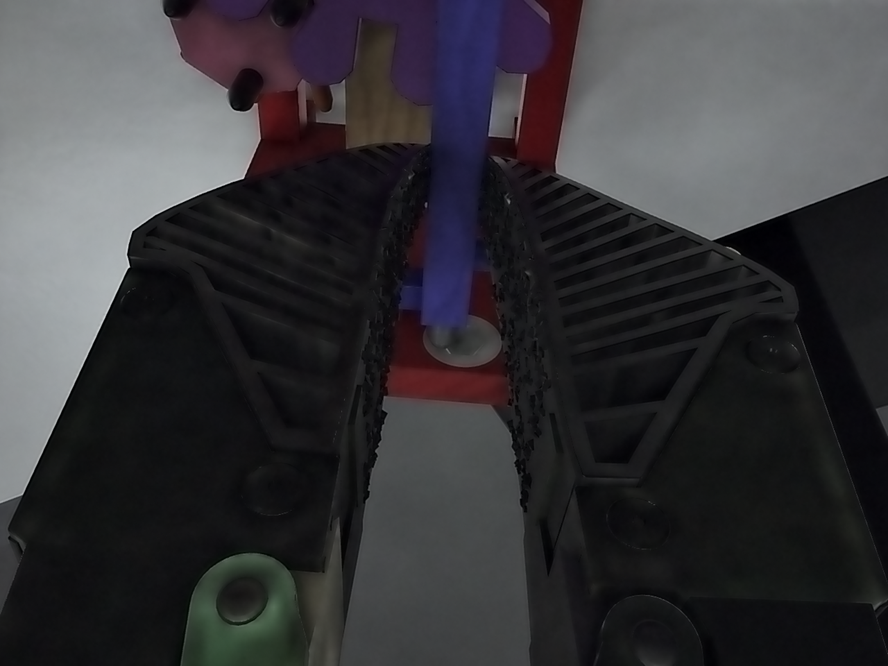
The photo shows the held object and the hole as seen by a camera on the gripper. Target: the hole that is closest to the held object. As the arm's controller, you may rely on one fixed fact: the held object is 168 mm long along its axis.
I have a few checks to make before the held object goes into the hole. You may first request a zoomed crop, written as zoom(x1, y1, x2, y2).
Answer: zoom(340, 200, 580, 440)
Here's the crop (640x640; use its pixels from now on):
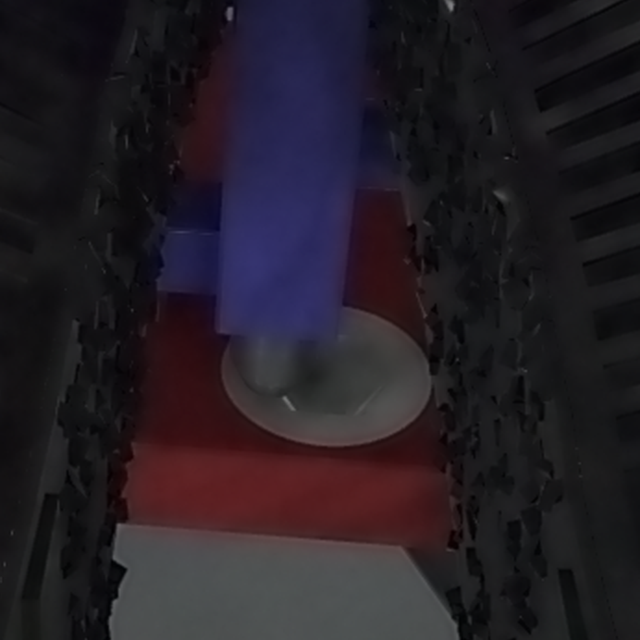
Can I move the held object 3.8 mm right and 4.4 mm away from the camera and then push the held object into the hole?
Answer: Not yet. Swing the held object's back end 5° away from the camera, pivoting on its leading end. Then make that move, and push it straight in.
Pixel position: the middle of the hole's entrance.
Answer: x=326, y=375
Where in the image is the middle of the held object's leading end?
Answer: x=271, y=377
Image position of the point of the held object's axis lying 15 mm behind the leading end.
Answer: x=284, y=220
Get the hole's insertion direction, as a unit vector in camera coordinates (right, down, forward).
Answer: [-0.06, 0.74, 0.67]
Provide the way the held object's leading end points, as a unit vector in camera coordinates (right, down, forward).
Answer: [-0.06, 0.68, 0.73]
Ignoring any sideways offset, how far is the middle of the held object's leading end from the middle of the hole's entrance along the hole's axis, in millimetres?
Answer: 3.3 mm
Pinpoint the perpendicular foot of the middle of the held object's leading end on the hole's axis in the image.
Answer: x=330, y=340
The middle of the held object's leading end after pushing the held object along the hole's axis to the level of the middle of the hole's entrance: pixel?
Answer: x=268, y=412
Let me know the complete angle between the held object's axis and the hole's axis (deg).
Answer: 5
